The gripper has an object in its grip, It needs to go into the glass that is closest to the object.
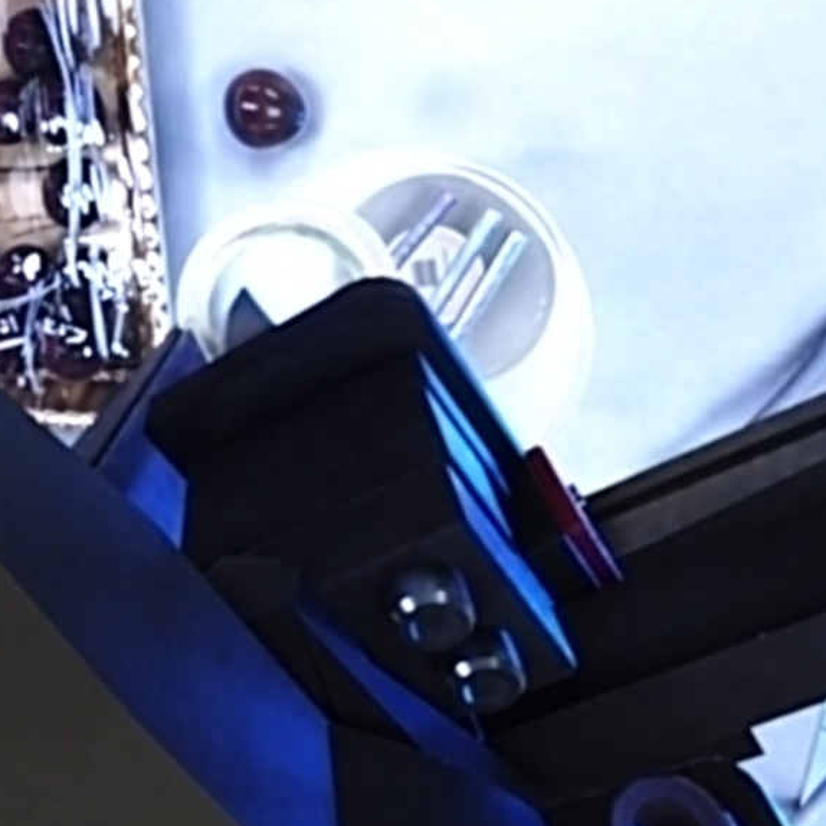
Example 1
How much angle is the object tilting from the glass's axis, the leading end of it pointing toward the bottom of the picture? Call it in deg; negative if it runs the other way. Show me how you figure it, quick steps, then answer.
Leading end at [296, 296]
10 mm back along its center line: [290, 306]
If it were straight, that would be at [280, 304]
The difference has a component of 1.1 px toward the bottom of the picture
At about 5.11 px/mm, that's 1.1 / 5.11 = 0.2 mm
Its back end leans asin(0.2 / 10) = 1° that way, so its leading end points toward the top of the picture
Answer: -1
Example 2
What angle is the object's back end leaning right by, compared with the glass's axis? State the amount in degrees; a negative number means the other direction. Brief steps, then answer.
Leading end at [296, 296]
10 mm back along its center line: [290, 306]
If it were straight, that would be at [280, 304]
The difference has a component of 9.2 px right
At about 4.94 px/mm, that's 9.2 / 4.94 = 1.9 mm
Its back end leans asin(1.9 / 10) = 11° that way, so its leading end points left
Answer: 11
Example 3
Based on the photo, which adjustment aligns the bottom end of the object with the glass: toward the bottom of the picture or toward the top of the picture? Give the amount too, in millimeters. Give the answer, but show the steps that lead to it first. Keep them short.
Leading end at [296, 296], glass at [386, 329]
Gap along the axis ≈ 16.3 mm
Pushed straight in, it lands at [319, 285]
Its miss has a component of 38.0 px toward the top of the picture
Scale that way ≈ 4.45 px/mm
Offset = 38.0 / 4.45 = 8.5 mm
Answer: Down, 8.5 mm
